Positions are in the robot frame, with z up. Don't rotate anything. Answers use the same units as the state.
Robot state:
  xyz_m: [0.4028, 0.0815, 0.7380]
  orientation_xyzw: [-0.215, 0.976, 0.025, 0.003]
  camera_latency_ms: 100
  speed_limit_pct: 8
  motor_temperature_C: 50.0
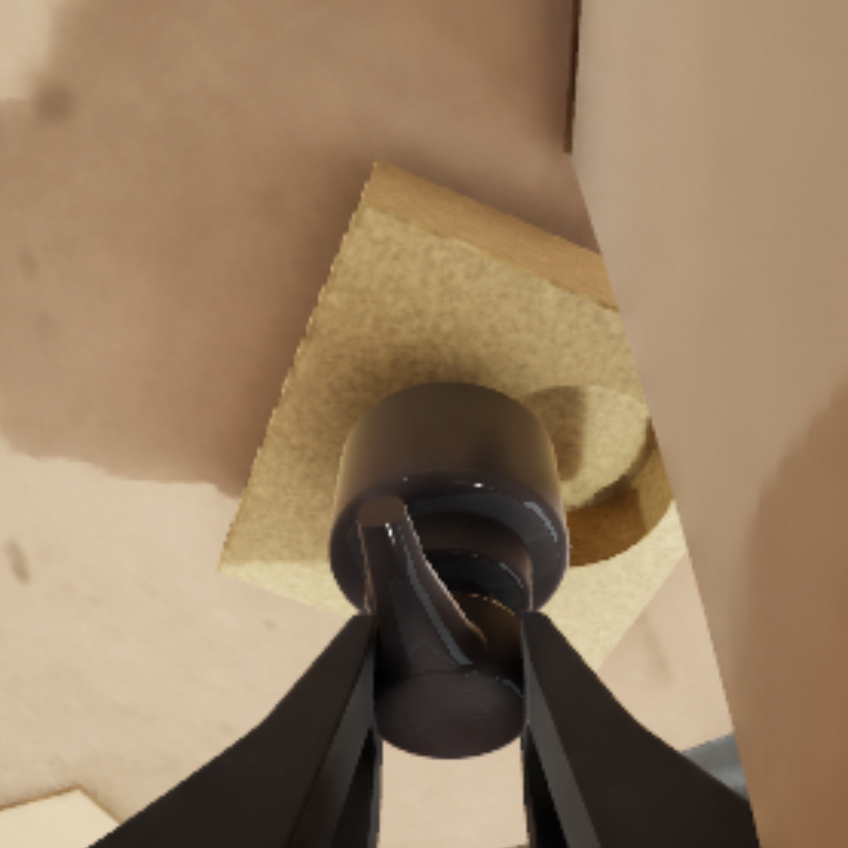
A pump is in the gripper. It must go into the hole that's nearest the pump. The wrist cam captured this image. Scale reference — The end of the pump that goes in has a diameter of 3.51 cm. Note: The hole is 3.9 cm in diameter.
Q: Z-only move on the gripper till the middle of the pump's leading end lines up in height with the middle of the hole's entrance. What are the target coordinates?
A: [0.4028, 0.0815, 0.7316]
